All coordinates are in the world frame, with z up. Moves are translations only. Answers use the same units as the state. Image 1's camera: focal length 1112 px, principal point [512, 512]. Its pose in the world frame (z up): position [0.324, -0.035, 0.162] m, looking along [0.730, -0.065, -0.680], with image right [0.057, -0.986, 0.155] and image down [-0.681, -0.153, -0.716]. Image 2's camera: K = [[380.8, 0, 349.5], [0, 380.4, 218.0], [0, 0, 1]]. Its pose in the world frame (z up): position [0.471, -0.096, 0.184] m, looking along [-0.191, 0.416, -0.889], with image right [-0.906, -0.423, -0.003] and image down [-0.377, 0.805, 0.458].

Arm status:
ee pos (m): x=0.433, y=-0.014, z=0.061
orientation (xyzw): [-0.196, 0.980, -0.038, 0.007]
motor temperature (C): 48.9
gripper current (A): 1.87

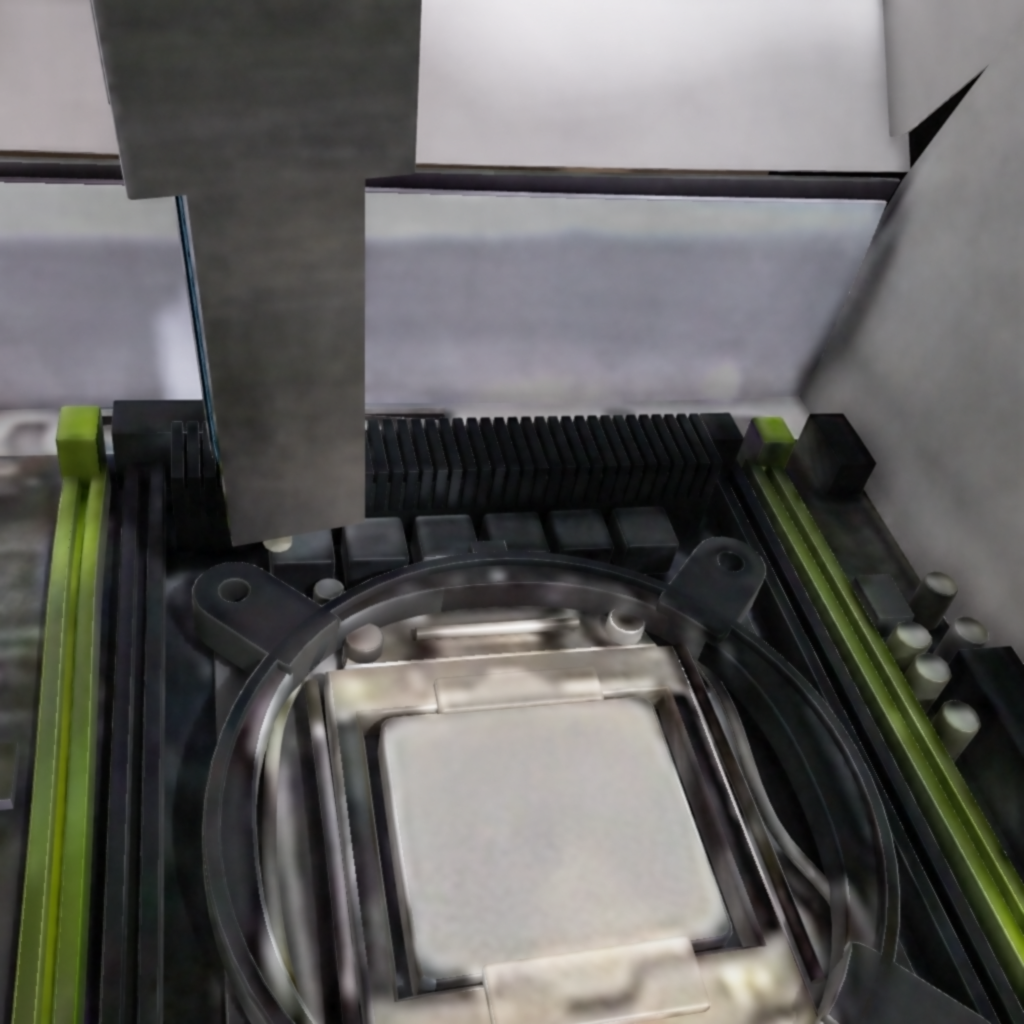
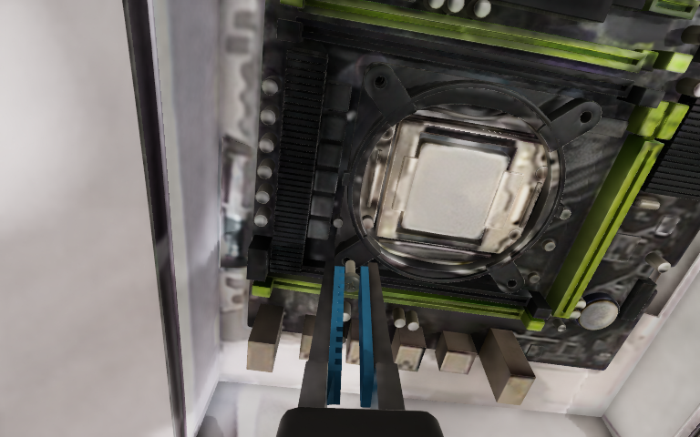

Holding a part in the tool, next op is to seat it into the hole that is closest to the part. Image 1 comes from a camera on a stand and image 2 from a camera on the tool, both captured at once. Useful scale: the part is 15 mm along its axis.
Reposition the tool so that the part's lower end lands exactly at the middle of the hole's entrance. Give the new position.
x=0.432, y=-0.008, z=0.051

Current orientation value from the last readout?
[-0.196, 0.980, -0.038, 0.007]
